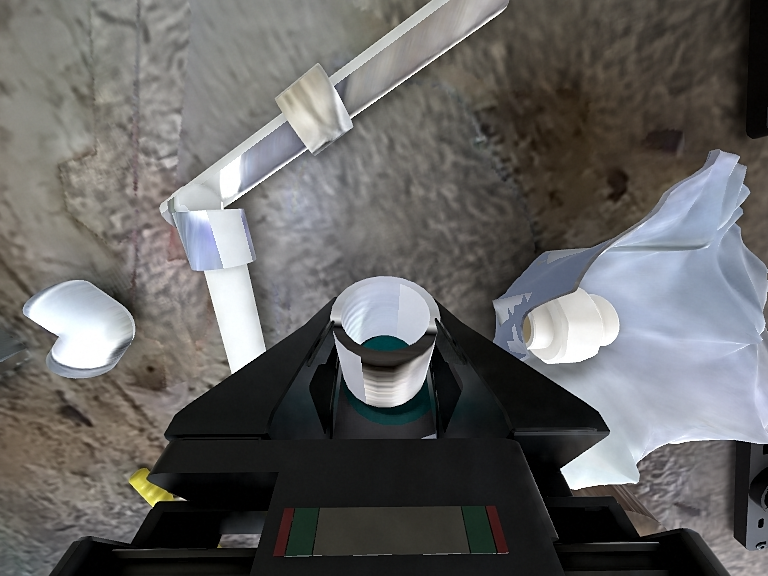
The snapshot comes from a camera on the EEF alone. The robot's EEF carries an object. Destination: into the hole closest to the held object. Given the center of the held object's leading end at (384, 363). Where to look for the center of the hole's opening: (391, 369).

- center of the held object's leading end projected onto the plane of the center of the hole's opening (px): (385, 369)
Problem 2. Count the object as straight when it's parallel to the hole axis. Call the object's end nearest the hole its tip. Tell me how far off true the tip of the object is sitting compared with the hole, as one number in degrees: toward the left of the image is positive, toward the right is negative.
3°
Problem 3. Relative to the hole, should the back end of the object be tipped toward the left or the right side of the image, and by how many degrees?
Toward the left side, 3 degrees
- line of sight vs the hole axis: 27°
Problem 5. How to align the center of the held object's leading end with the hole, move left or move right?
right
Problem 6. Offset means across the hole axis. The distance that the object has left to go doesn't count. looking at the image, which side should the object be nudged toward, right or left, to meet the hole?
right
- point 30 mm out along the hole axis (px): (390, 338)
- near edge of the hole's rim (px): (395, 415)
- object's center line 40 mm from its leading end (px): (385, 314)
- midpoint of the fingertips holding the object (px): (384, 308)
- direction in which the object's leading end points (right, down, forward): [-0.01, 0.72, 0.69]
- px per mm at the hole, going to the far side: 1.7
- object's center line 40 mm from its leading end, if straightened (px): (379, 315)
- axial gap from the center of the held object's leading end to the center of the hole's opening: 6.6 mm
